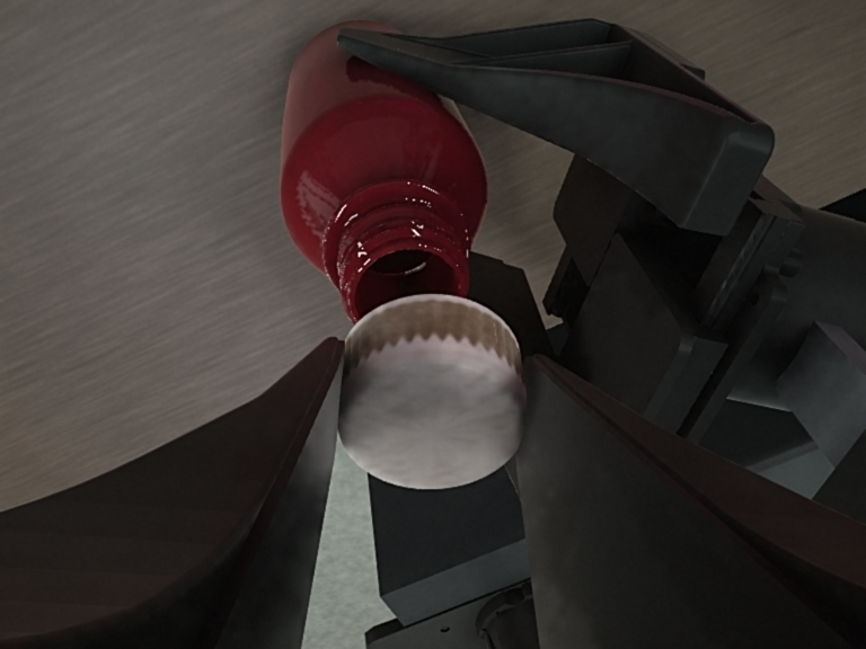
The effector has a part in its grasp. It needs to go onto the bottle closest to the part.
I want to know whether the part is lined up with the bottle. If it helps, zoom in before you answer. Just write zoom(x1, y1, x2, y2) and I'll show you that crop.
zoom(210, 60, 610, 460)
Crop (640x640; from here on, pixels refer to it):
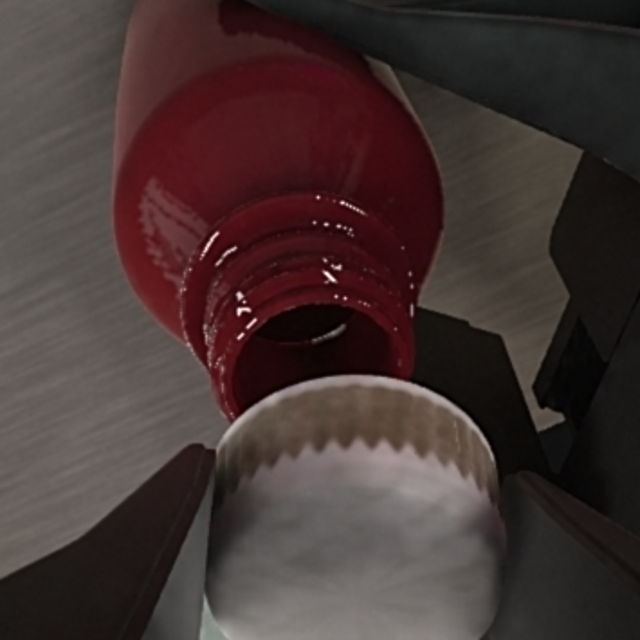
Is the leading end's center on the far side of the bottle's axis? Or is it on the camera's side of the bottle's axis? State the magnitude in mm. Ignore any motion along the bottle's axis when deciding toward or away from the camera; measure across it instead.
4.0 mm to the camera's side
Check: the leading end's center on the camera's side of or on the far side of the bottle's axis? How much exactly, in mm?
4.0 mm to the camera's side
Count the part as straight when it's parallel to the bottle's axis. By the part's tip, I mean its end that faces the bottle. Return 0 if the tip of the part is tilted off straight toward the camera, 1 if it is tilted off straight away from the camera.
0
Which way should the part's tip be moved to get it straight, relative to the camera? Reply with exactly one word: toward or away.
away
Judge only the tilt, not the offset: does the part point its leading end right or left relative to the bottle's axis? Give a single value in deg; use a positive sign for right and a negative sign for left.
7
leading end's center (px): [352, 488]
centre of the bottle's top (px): [317, 378]
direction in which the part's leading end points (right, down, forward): [-0.03, -0.63, 0.78]
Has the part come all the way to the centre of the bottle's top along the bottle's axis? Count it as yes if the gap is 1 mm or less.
no
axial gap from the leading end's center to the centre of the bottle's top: 29.0 mm
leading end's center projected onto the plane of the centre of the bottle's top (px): [319, 350]
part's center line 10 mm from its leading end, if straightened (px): [366, 549]
